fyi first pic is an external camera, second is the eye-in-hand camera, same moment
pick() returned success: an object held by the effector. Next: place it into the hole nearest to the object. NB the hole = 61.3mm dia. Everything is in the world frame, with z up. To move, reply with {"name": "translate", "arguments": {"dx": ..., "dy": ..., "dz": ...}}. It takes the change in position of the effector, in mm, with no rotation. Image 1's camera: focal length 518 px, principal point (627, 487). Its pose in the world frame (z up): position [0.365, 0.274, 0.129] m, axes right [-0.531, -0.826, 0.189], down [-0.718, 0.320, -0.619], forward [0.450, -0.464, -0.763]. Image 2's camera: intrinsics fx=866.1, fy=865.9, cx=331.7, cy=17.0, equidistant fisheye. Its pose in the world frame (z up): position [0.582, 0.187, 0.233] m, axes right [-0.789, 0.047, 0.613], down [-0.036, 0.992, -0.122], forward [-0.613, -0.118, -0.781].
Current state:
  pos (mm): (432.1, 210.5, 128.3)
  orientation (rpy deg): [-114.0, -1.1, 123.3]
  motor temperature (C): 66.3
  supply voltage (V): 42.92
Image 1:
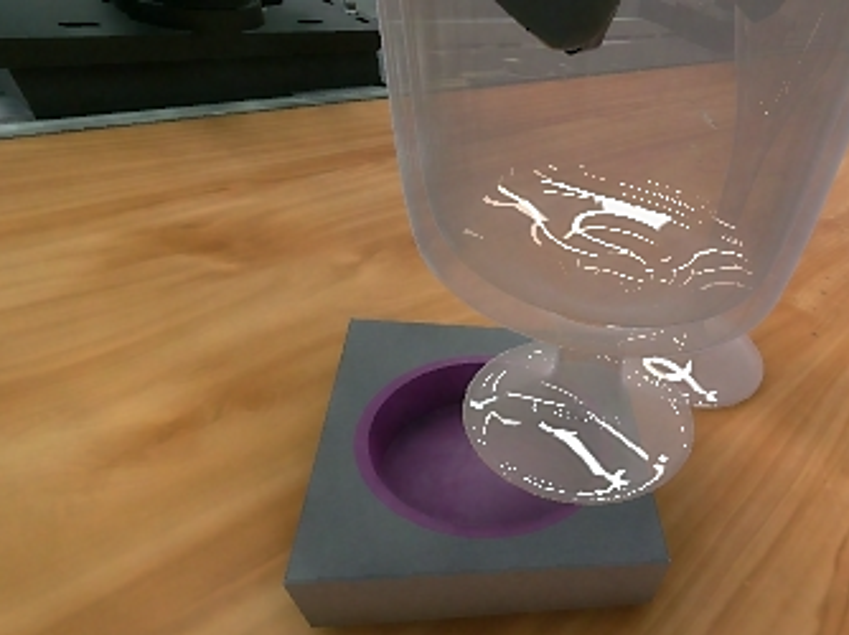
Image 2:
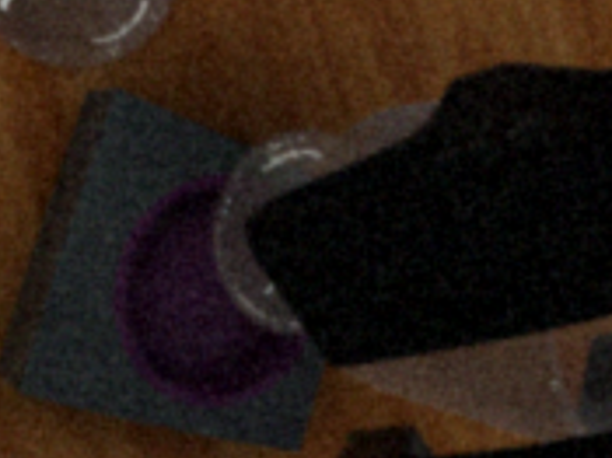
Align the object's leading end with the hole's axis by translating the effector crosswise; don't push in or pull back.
{"name": "translate", "arguments": {"dx": 16.7, "dy": 17.0, "dz": 0.0}}
